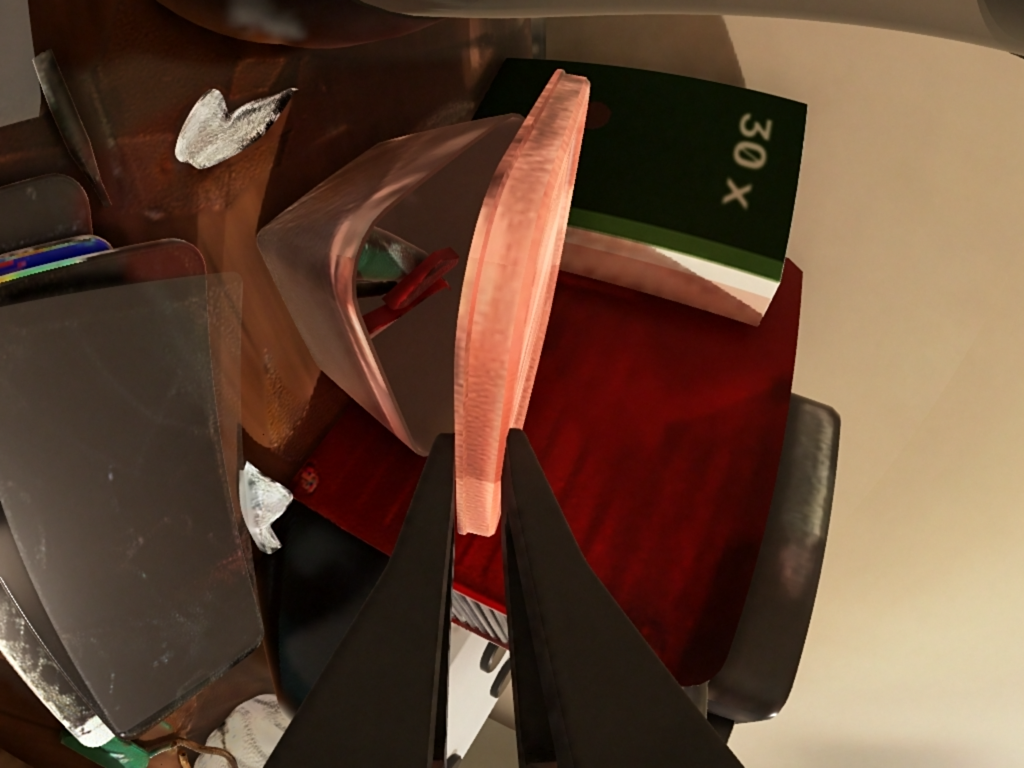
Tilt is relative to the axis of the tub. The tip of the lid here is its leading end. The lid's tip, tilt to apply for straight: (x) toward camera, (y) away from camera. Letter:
y

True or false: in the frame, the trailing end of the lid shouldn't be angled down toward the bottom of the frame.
False

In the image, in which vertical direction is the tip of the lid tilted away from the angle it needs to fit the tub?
Down

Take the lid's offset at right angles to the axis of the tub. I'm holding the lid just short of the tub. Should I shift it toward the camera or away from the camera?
I should shift it away from the camera.

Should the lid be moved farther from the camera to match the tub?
Yes
